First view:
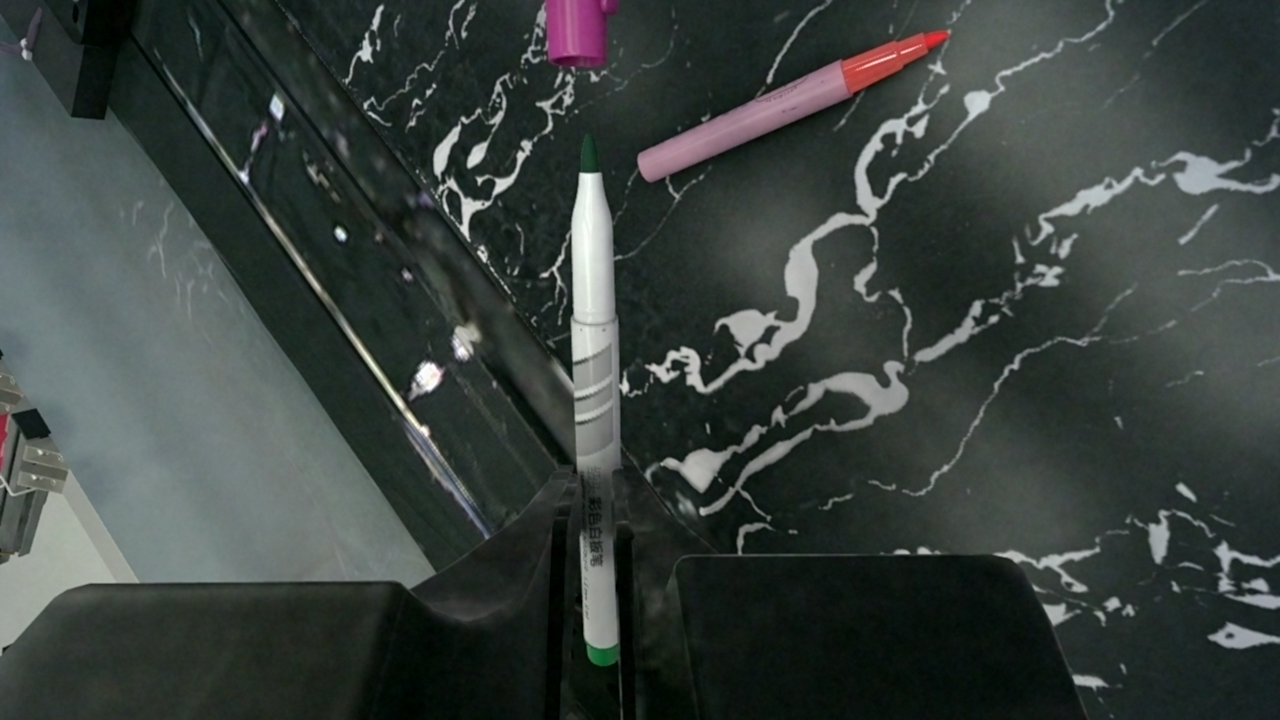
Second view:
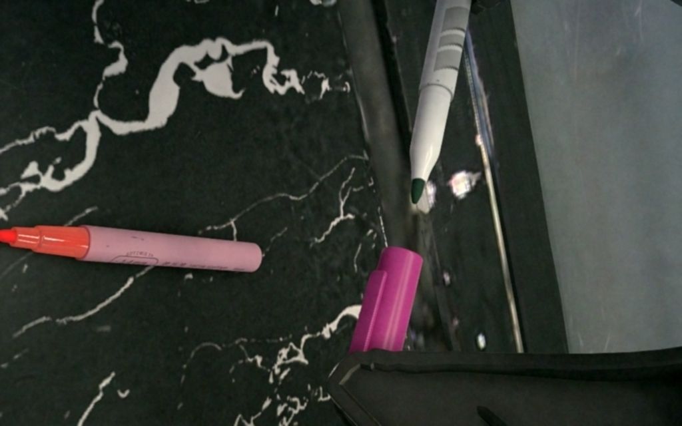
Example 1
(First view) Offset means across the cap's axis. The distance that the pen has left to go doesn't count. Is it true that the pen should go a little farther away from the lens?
Yes

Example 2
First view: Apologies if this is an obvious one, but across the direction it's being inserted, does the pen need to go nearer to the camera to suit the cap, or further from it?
further

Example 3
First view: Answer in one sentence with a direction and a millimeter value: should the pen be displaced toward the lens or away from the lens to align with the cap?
It should be displaced 4.1 mm away from the lens.

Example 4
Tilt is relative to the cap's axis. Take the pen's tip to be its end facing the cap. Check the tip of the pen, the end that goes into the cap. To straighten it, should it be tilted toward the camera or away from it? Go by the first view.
Away from it

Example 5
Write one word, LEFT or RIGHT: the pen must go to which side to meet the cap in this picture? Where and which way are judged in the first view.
LEFT

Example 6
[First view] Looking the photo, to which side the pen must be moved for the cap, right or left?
Left

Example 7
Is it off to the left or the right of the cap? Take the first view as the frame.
right
